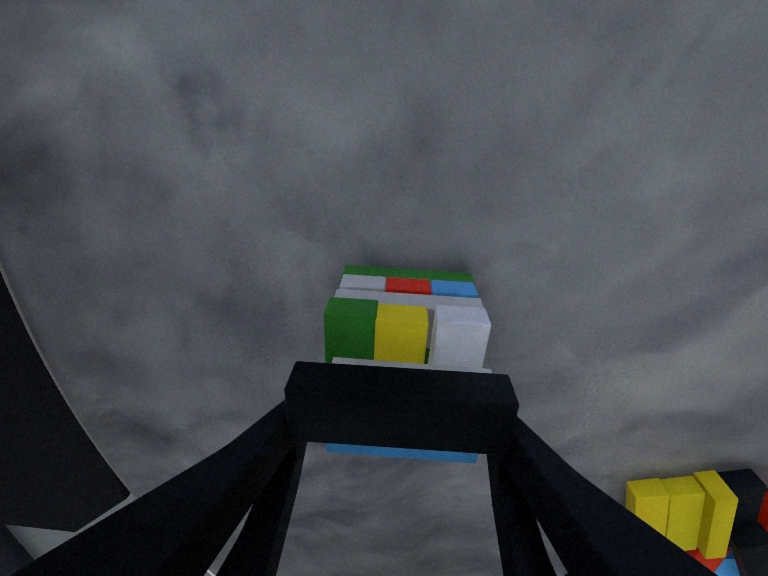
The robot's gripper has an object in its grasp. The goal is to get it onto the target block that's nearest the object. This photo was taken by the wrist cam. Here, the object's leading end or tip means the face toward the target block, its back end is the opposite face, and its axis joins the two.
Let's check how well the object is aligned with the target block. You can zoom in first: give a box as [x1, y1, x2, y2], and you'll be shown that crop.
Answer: [250, 200, 550, 500]
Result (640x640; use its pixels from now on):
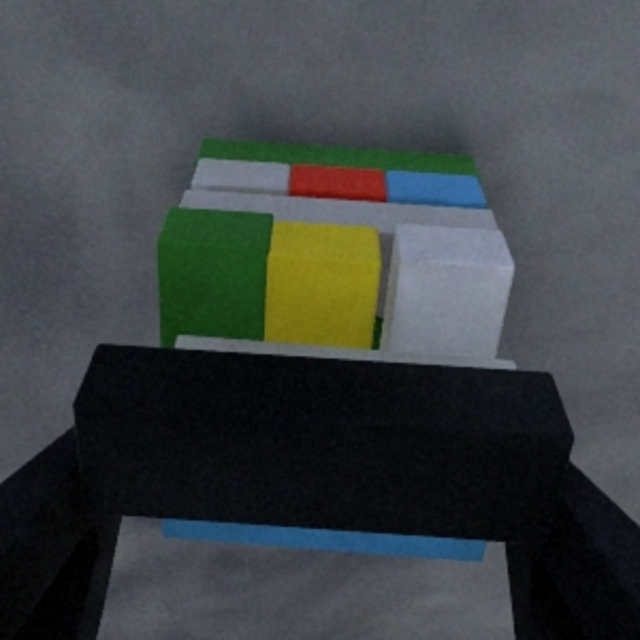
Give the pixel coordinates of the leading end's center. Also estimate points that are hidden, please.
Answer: (318, 410)
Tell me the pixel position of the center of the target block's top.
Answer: (321, 302)
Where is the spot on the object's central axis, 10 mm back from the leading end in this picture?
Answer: (317, 477)
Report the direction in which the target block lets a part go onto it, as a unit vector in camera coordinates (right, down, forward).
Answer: [0.05, -0.46, 0.89]
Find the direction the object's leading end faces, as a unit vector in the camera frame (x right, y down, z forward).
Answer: [0.05, -0.46, 0.89]
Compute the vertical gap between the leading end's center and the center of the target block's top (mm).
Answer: 25 mm
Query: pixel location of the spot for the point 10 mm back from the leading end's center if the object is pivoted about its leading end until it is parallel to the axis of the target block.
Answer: (317, 477)
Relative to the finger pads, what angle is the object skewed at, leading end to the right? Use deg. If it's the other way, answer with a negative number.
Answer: -1
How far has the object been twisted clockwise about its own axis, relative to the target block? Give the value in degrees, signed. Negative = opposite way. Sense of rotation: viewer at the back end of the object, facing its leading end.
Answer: -1
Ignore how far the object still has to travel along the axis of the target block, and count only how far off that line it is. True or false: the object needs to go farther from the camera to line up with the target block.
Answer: True
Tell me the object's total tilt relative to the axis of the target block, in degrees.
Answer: 0°
